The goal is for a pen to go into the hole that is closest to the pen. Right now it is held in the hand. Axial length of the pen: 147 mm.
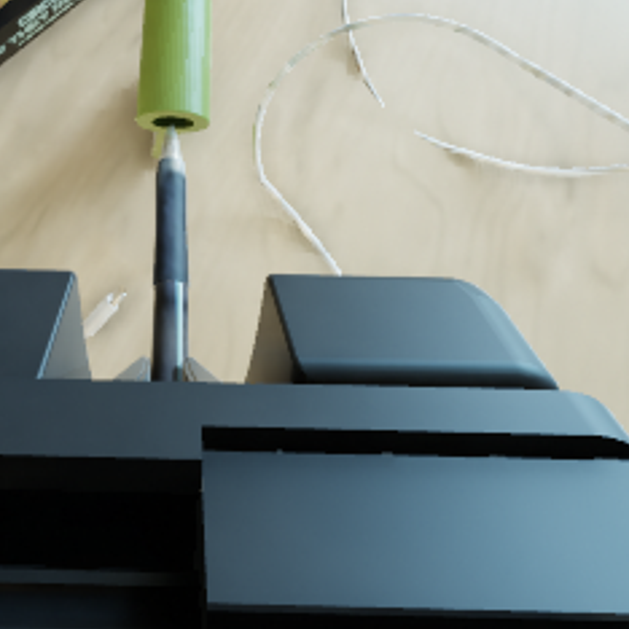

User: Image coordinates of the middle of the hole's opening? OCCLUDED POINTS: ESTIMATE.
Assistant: (172, 123)
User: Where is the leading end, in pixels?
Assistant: (170, 127)
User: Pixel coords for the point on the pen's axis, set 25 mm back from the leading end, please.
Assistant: (169, 187)
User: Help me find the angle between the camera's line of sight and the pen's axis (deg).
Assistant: 53
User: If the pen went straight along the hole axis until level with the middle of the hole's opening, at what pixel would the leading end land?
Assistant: (171, 123)
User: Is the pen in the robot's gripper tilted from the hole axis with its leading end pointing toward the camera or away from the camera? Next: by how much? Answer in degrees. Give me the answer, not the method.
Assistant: 21 degrees away
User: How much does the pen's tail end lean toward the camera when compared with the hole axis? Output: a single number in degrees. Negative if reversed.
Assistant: 21
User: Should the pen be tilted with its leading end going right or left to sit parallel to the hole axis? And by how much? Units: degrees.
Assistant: 1 degree right
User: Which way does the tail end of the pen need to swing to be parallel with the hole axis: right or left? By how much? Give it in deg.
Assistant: 1 degree left
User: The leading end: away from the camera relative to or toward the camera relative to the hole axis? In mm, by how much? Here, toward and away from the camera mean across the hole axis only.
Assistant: Can't tell exactly from this view: probably between 4.0 mm toward and 10.0 mm away. A closer look or another angle would help.
